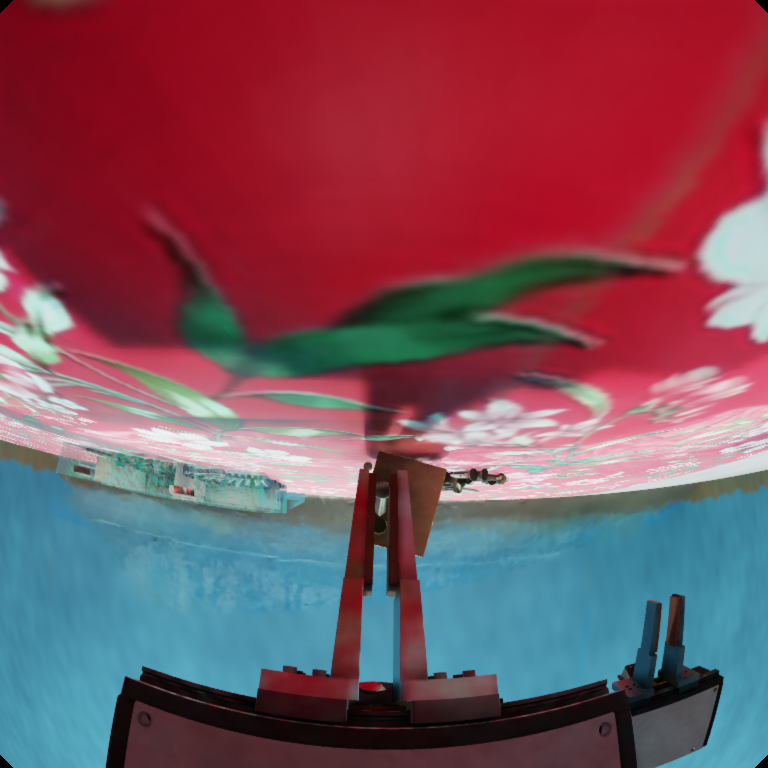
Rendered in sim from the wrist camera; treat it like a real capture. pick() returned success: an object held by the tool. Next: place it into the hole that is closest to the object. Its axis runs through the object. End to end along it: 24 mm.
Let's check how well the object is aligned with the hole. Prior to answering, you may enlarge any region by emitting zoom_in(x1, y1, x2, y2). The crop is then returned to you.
zoom_in(330, 460, 430, 560)
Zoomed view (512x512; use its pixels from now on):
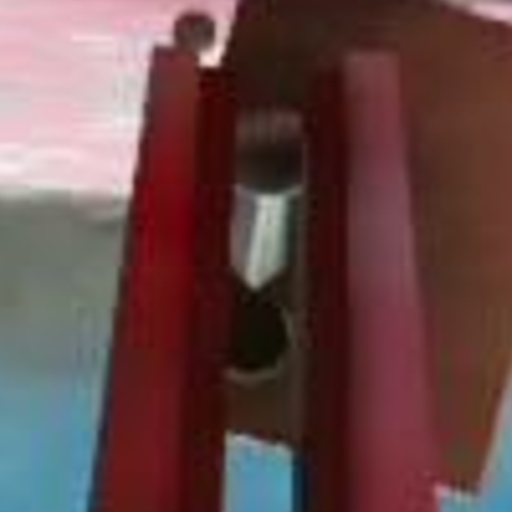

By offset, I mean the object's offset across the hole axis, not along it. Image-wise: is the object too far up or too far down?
Too far up

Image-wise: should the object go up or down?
Down

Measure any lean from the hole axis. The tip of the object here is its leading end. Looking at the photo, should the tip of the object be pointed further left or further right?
It should be pointed further right.

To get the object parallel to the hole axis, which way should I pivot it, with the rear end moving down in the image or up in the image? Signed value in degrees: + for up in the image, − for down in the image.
-26

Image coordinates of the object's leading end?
(254, 286)

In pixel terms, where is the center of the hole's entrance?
(250, 339)

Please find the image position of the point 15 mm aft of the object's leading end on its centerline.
(262, 206)

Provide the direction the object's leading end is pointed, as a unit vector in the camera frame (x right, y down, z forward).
[-0.05, 0.73, 0.68]

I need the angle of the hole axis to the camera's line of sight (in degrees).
2°

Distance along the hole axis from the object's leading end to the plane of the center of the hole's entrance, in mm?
Can't tell exactly from nearly end-on: probably 0 to 3 mm. A look from the side would settle it.

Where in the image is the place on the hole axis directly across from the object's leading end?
(250, 339)

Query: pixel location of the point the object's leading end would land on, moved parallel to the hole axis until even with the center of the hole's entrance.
(254, 286)

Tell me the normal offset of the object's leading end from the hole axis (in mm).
5 mm
